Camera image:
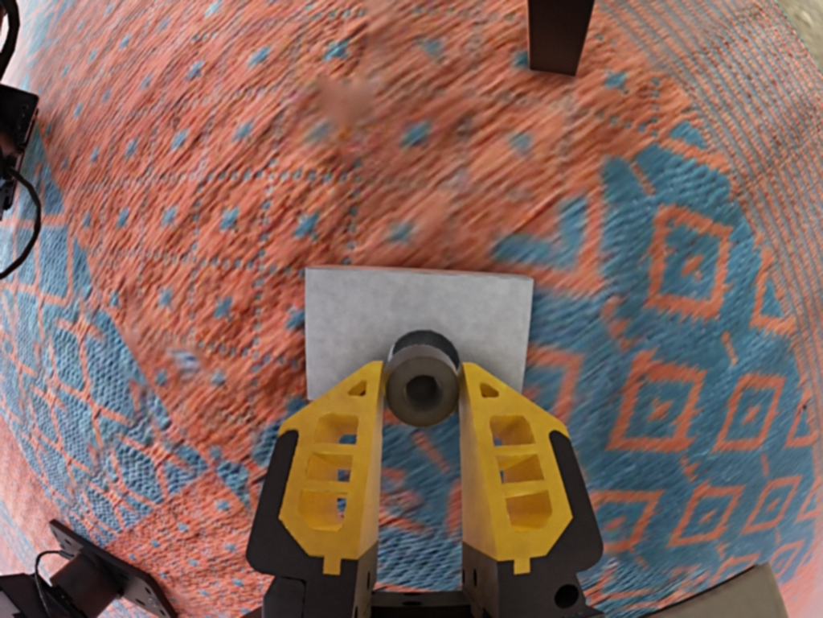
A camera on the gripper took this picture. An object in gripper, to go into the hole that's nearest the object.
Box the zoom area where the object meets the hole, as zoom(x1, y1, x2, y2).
zoom(370, 310, 520, 460)
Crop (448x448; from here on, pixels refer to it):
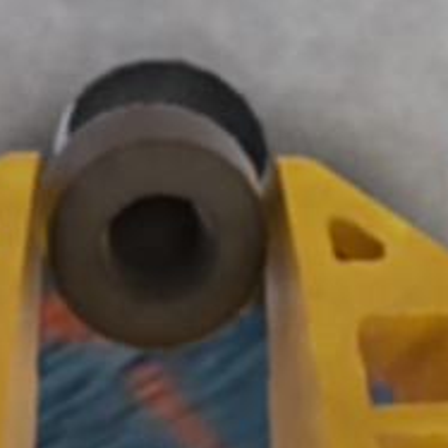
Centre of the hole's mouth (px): [160, 164]
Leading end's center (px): [148, 211]
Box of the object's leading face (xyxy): [36, 102, 259, 314]
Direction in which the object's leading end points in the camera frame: [-0.06, -0.11, 0.99]
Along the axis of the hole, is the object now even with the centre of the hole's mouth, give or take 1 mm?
No
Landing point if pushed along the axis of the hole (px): [158, 181]
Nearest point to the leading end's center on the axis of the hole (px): [151, 192]
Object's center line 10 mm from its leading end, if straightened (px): [138, 243]
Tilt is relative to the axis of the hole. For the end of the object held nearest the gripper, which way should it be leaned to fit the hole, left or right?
left
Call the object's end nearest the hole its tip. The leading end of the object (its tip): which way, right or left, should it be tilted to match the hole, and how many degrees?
Right, 10°
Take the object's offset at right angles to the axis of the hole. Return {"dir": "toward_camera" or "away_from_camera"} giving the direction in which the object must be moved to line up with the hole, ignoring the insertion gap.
{"dir": "toward_camera"}
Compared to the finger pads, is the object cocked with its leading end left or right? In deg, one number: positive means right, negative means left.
-3
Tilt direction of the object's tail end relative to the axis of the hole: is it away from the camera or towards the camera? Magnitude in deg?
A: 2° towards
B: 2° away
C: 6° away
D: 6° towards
D
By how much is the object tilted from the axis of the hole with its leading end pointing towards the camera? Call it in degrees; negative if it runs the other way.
-6
